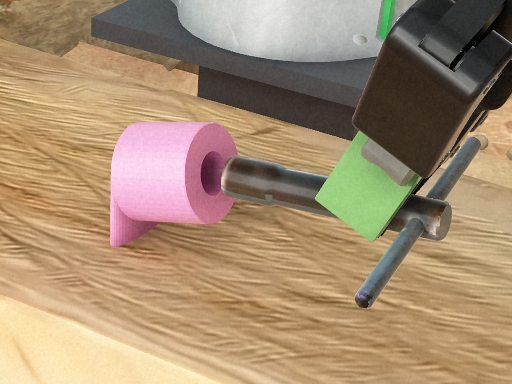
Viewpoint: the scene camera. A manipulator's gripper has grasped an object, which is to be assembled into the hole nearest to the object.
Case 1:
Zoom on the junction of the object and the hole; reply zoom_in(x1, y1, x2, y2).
zoom_in(140, 70, 320, 250)
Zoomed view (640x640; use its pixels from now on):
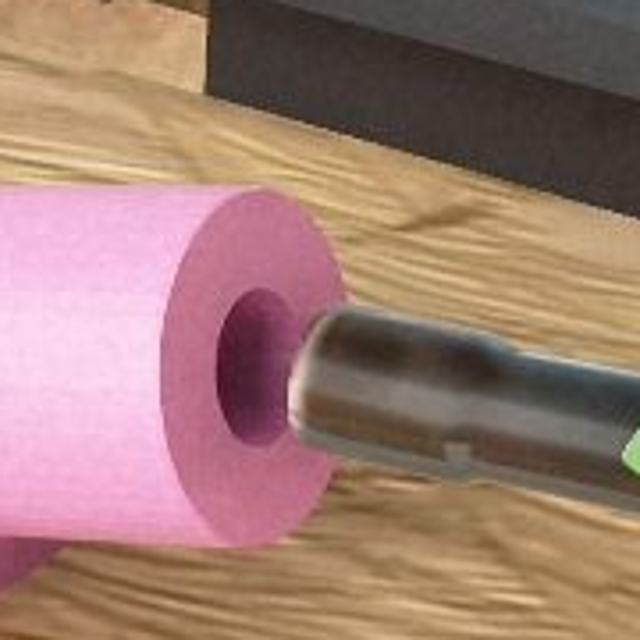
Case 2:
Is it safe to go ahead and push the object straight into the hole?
No. Swing the object's back end 9.3 deg up in the image and 5.3 deg closer to the camera, pivoting on its leading end. Move the object 0.6 mm up in the image and 1.7 mm farther from the camera. Then push it straight in.
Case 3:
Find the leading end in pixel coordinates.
(322, 375)
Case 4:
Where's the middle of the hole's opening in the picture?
(259, 367)
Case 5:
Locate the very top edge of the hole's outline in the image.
(262, 287)
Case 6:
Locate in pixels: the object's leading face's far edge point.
(357, 375)
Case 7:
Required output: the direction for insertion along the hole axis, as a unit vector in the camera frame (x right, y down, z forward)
[-0.85, -0.03, 0.52]
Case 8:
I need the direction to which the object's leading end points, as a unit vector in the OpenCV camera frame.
[-0.88, -0.19, 0.43]
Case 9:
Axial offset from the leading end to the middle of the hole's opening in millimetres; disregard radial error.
8.3 mm
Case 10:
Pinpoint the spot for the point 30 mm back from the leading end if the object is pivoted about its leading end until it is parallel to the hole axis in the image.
(598, 384)
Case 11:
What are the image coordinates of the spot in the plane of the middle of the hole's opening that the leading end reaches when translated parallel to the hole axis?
(250, 373)
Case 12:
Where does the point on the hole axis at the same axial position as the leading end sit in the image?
(332, 370)
